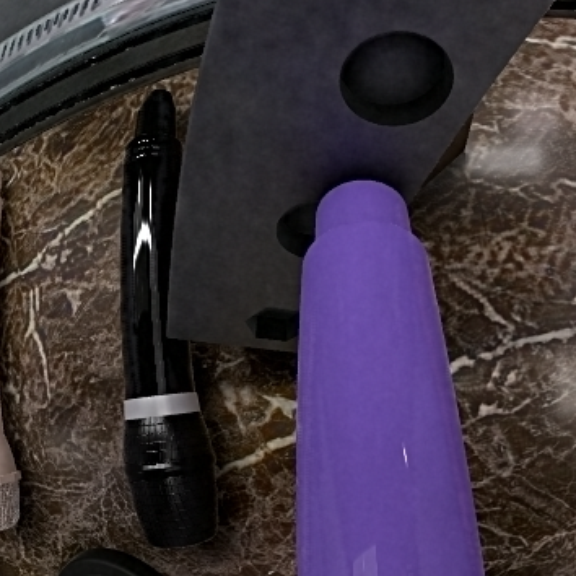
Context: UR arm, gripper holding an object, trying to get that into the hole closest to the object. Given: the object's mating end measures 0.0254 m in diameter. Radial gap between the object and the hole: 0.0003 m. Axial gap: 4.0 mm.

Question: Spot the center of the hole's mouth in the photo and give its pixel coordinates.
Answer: (319, 231)

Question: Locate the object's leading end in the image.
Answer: (361, 214)

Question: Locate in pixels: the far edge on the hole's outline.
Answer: (322, 259)

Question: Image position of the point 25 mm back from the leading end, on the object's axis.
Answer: (366, 279)

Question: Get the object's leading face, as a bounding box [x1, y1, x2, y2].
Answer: [316, 178, 406, 246]

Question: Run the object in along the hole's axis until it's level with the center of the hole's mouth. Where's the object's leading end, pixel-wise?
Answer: (360, 204)

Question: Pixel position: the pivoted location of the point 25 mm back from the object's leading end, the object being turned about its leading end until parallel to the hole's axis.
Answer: (368, 284)

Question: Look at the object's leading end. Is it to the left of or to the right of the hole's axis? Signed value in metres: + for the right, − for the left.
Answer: +0.0124

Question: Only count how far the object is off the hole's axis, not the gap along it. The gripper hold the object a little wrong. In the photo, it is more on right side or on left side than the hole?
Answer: Right side

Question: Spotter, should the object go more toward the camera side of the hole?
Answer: No

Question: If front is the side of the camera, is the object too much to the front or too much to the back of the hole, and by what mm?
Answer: Too much to the front, 10.3 mm.

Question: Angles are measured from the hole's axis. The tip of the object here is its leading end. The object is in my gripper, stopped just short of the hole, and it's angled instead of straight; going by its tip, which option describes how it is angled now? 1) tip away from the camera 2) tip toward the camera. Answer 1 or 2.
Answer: 1

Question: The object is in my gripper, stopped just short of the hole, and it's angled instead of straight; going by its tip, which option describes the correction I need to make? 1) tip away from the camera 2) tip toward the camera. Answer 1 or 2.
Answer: 2
